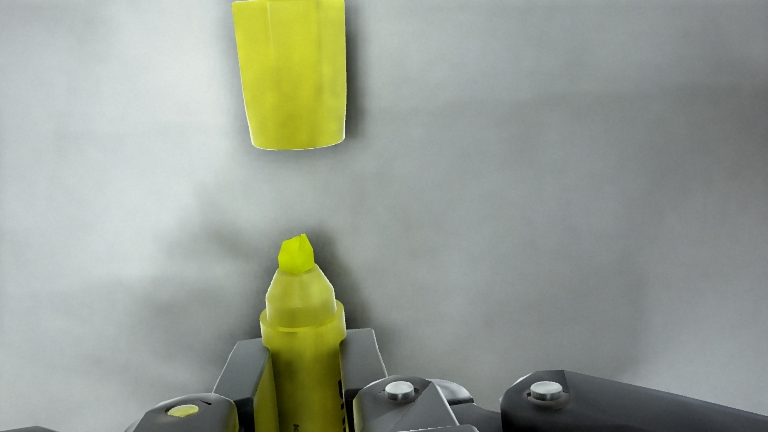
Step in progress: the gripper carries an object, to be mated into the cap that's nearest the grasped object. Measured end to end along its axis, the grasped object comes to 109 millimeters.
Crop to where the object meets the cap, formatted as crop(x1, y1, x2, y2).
crop(150, 90, 450, 390)
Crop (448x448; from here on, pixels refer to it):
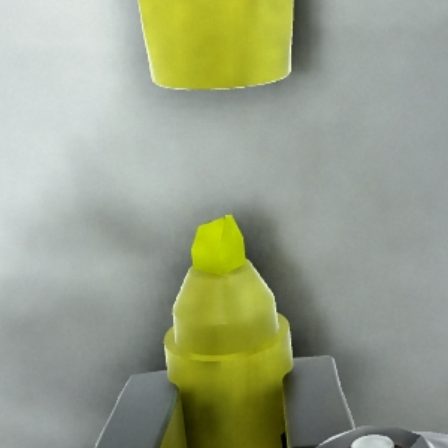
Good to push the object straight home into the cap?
Yes. It's lined up and straight, so slide it straight in.
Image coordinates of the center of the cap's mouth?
[222, 76]
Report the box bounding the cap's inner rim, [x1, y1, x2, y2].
[158, 66, 284, 89]
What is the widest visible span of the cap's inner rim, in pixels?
126 px
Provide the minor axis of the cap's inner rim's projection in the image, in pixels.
21 px
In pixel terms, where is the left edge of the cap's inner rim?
[158, 81]
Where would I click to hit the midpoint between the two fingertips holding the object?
[240, 437]
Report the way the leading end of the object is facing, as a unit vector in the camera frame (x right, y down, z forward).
[-0.06, -0.96, -0.28]
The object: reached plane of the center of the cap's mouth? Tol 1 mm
No
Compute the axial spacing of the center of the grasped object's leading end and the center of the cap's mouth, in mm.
16.7 mm
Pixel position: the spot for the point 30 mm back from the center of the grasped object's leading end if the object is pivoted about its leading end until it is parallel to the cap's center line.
[235, 429]
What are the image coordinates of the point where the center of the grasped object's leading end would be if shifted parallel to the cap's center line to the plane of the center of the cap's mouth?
[205, 78]
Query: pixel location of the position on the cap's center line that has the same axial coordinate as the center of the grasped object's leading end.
[232, 211]
